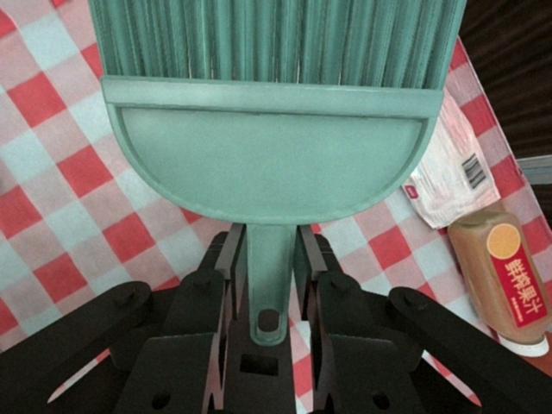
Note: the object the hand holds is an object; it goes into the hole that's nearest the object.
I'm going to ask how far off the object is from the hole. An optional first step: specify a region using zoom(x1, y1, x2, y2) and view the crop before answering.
zoom(170, 210, 370, 410)
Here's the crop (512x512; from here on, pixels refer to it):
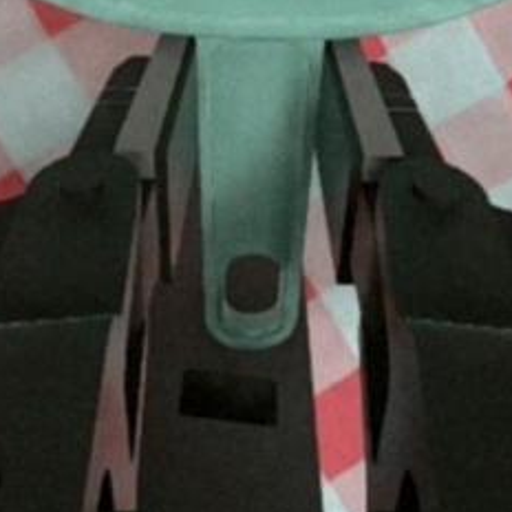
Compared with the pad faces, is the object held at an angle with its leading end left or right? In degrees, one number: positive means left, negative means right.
0
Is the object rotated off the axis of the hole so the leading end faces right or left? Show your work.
Leading end at [250, 335]
50 mm back along its center line: [256, 154]
If it were straight, that would be at [300, 158]
The difference has a component of 43.8 px left
At about 5.11 px/mm, that's 43.8 / 5.11 = 8.6 mm
Its tail end leans asin(8.6 / 50) = 10° that way, so its leading end points right
=> Right
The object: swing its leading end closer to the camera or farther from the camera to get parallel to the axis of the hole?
Closer
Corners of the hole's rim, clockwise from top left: [183, 366], [276, 379], [277, 427], [177, 415]
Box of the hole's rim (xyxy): [177, 366, 277, 427]
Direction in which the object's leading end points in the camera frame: [-0.04, 0.93, 0.36]
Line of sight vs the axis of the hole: 34 degrees
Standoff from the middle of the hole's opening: 22.6 mm
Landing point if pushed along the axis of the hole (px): [232, 399]
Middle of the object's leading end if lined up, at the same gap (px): [247, 331]
